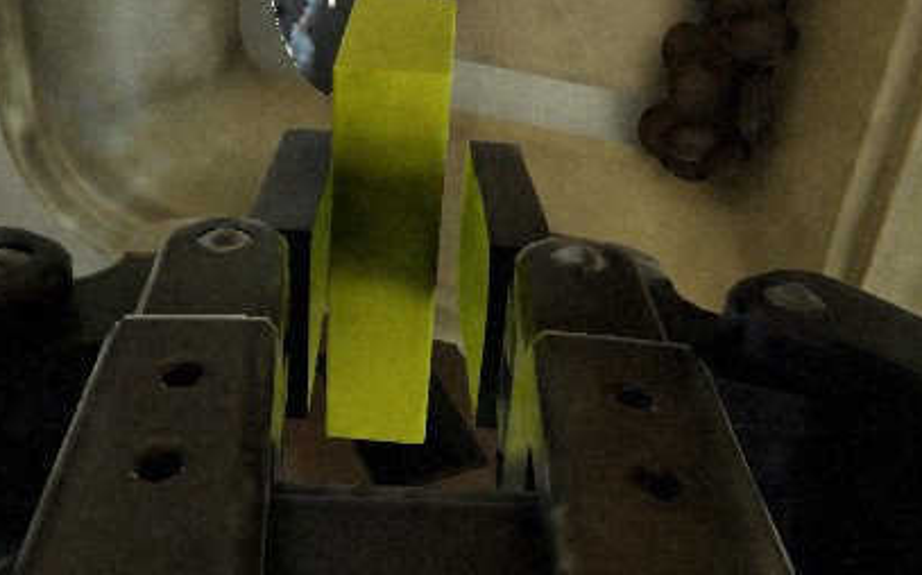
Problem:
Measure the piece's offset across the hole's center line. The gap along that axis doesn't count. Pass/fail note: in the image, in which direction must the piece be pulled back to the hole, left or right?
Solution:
Right

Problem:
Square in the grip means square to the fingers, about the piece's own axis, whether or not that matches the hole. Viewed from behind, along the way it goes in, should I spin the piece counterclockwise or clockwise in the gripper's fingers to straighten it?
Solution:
counterclockwise

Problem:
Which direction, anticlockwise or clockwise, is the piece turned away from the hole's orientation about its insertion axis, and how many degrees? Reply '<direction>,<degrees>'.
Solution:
clockwise,26

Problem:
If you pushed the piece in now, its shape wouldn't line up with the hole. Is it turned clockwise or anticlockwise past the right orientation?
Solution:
It's turned clockwise past it.

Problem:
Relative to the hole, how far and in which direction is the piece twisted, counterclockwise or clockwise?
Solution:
It's twisted 26° clockwise.

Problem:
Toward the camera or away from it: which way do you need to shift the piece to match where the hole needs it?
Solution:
Away
